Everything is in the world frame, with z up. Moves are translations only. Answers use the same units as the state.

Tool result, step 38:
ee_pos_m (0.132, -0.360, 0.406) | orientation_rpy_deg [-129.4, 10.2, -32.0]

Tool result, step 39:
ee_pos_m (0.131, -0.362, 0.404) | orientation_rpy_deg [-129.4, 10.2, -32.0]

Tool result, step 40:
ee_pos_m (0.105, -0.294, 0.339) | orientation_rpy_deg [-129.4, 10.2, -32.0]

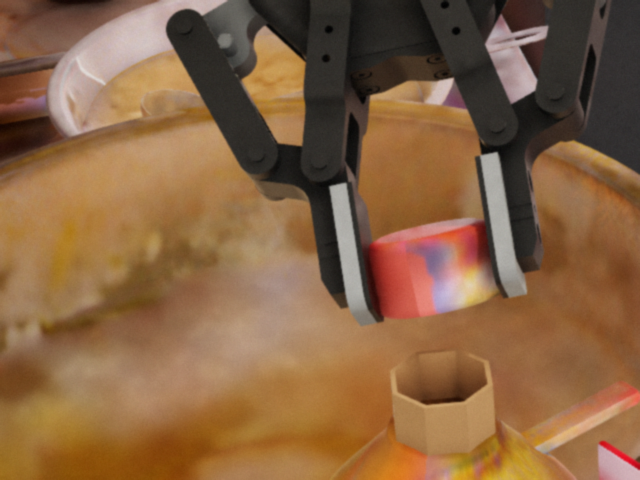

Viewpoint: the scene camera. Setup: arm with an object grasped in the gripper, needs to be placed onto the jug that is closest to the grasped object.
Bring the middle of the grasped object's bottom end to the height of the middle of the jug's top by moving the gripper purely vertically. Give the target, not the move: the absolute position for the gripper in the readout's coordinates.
(0.105, -0.294, 0.330)
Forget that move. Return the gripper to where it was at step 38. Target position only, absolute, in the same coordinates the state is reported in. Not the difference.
(0.132, -0.360, 0.406)
